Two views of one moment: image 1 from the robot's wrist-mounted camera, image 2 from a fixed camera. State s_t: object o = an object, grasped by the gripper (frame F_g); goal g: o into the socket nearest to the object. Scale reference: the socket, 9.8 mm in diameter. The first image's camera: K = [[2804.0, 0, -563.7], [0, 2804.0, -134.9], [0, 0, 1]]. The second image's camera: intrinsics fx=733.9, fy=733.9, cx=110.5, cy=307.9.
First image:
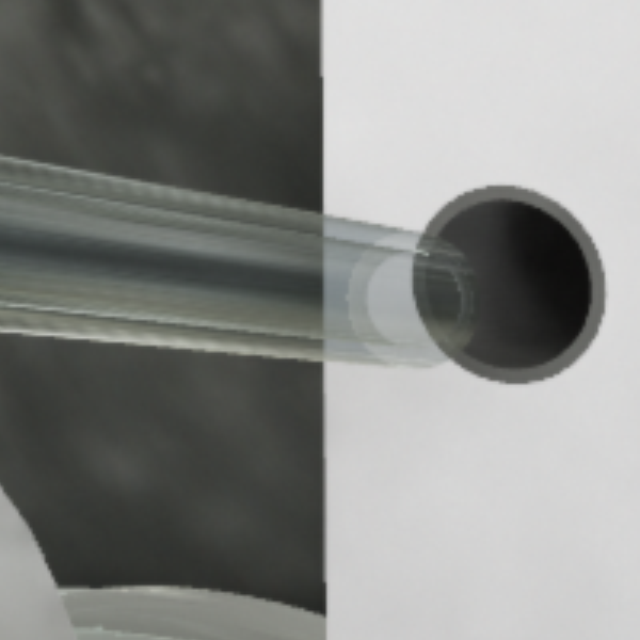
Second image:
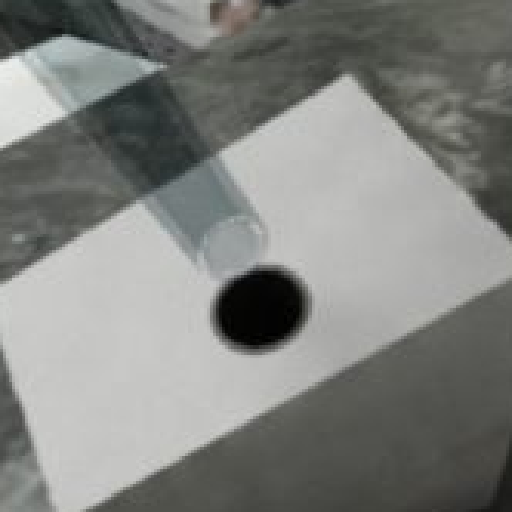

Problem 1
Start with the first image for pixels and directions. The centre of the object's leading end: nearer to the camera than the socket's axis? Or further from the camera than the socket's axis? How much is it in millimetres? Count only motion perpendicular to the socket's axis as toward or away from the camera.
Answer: 0 mm
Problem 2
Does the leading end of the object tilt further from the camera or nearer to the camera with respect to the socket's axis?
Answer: Further
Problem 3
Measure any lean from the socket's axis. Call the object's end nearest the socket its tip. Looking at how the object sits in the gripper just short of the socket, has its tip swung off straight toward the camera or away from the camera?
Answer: Its tip has swung 3° away from the camera.
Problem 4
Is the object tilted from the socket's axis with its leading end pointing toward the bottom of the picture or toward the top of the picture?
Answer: Down
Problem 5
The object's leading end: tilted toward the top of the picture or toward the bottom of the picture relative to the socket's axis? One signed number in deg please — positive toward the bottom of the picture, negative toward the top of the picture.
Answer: 6
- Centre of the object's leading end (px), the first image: (414, 300)
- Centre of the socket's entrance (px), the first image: (506, 284)
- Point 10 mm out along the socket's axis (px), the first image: (432, 292)
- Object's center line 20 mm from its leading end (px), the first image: (253, 278)
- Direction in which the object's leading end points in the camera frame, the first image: [0.66, 0.17, 0.73]
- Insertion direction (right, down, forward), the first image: [0.69, 0.06, 0.72]
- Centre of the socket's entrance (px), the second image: (258, 308)
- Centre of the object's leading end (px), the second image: (232, 248)
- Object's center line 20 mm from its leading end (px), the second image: (138, 122)
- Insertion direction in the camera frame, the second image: [0.40, 0.47, 0.79]
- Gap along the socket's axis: 12 mm
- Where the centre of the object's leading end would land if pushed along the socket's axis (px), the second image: (261, 306)
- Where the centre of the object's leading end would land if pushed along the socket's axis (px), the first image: (506, 289)
